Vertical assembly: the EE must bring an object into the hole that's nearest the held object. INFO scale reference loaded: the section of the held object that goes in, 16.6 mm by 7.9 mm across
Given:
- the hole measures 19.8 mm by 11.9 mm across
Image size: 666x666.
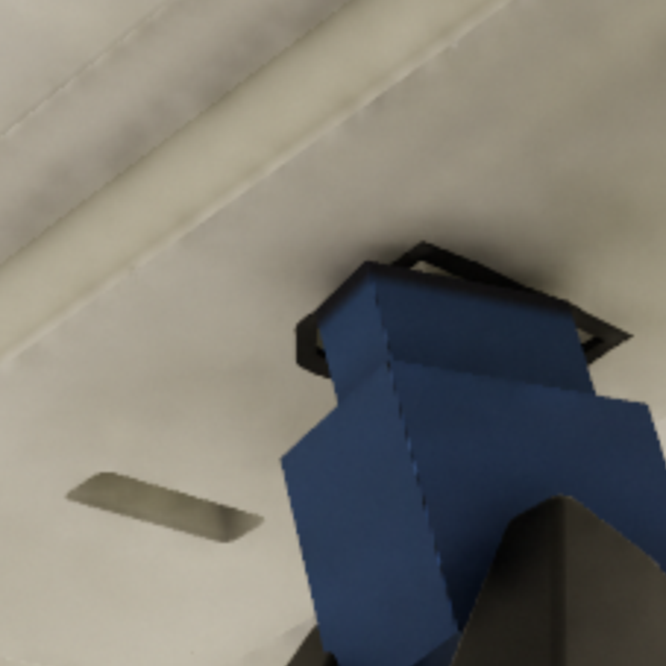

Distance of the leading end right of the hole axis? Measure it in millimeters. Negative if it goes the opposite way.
-0.6
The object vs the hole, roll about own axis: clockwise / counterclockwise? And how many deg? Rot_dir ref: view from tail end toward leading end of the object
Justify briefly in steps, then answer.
Across its leading end, its midline runs from [331, 294] to [532, 332]
Matched to the hole, that would run from [349, 279] to [514, 345]
So it's rolled about 12° counterclockwise
Answer: 12° counterclockwise
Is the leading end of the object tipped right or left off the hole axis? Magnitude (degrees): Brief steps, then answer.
Leading end at [435, 313]
10 mm back along its center line: [471, 447]
If it were straight, that would be at [467, 448]
The difference has a component of 3.9 px right
At about 15.93 px/mm, that's 3.9 / 15.93 = 0.2 mm
Its tail end leans asin(0.2 / 10) = 1° that way, so its leading end points left
Answer: 1° left
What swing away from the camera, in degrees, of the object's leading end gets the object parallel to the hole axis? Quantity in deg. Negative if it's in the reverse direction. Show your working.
Leading end at [435, 313]
10 mm back along its center line: [471, 447]
If it were straight, that would be at [467, 448]
The difference has a component of 0.2 px towards the camera
At about 7.1 px/mm, that's 0.2 / 7.1 = 0.0 mm
Its tail end leans asin(0.0 / 10) = 0° that way
Answer: 0
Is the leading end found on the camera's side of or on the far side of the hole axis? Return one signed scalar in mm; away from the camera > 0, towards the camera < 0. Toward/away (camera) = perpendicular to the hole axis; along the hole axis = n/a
-7.9
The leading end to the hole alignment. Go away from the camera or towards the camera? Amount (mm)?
7.9 mm away
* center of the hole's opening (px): [451, 343]
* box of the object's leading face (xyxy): [317, 262, 568, 356]
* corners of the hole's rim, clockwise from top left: [289, 346], [421, 259], [606, 340], [478, 416]
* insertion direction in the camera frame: [-0.19, -0.88, 0.43]
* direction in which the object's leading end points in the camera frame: [-0.22, -0.87, 0.44]
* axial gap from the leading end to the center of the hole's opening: 2.0 mm
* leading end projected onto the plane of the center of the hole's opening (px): [428, 287]
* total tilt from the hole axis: 1°
